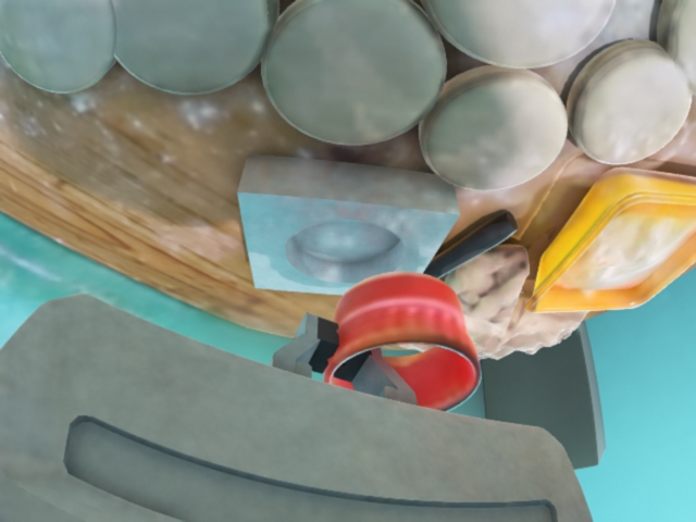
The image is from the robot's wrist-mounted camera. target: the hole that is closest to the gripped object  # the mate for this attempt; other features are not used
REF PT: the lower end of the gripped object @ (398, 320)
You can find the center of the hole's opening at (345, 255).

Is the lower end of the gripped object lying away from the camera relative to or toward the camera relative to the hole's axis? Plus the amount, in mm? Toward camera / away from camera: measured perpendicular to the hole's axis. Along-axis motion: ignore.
toward, 4.7 mm
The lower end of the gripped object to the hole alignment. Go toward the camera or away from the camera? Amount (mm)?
away, 4.7 mm
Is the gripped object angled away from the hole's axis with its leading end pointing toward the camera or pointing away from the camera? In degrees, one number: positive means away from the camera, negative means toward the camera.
21
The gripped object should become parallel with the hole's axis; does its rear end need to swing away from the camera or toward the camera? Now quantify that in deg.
away, 21°
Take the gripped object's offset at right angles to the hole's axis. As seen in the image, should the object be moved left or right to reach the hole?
Left
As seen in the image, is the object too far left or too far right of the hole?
Too far right
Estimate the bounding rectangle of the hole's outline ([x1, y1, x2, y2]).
[284, 219, 405, 283]
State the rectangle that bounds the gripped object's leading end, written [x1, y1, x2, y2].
[334, 271, 461, 357]
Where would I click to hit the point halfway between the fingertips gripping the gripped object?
(335, 333)
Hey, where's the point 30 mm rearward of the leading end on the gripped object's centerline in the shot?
(401, 368)
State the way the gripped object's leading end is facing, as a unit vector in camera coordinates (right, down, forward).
[0.04, -0.62, 0.78]
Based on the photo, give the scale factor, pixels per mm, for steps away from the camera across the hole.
0.9
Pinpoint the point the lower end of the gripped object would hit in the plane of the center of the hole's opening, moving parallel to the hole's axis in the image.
(394, 250)
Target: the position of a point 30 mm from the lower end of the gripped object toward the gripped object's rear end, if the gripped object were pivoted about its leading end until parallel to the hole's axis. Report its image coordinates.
(400, 377)
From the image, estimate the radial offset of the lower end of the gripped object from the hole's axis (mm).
28.7 mm
